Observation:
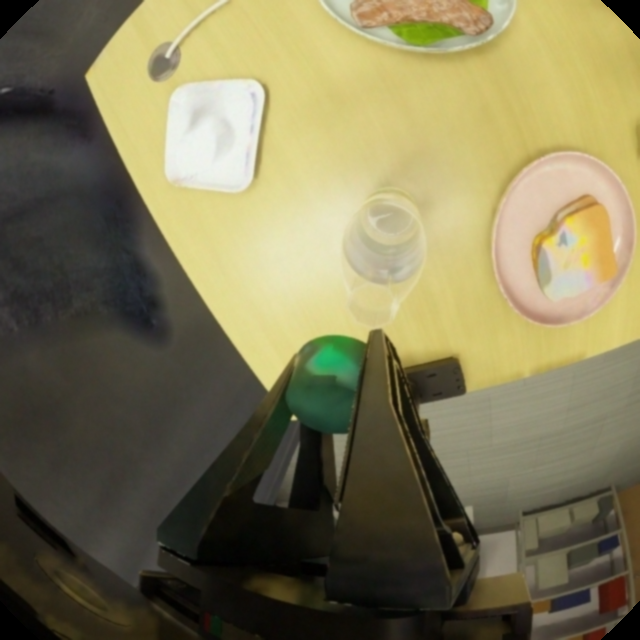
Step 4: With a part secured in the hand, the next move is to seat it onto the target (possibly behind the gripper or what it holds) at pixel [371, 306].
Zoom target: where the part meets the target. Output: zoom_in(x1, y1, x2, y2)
zoom_in(270, 200, 490, 420)
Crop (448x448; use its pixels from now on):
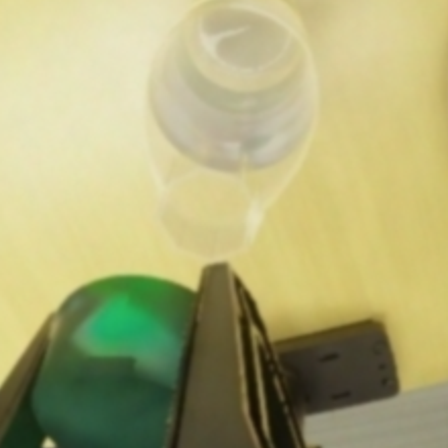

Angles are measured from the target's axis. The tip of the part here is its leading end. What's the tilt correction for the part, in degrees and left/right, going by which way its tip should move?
5° right

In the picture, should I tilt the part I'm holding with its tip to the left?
No

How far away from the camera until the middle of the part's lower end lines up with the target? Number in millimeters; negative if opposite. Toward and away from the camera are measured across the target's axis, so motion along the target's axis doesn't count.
-4

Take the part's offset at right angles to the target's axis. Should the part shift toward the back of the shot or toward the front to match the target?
Toward the front

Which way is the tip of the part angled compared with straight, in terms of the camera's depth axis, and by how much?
Toward the camera, 3°

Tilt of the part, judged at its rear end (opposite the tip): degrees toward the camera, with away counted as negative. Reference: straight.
-3°

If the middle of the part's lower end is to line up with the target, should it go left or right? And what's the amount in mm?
6 mm right
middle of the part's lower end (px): [141, 345]
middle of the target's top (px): [206, 217]
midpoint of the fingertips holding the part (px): [142, 314]
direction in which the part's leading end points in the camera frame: [0.18, -0.60, 0.78]
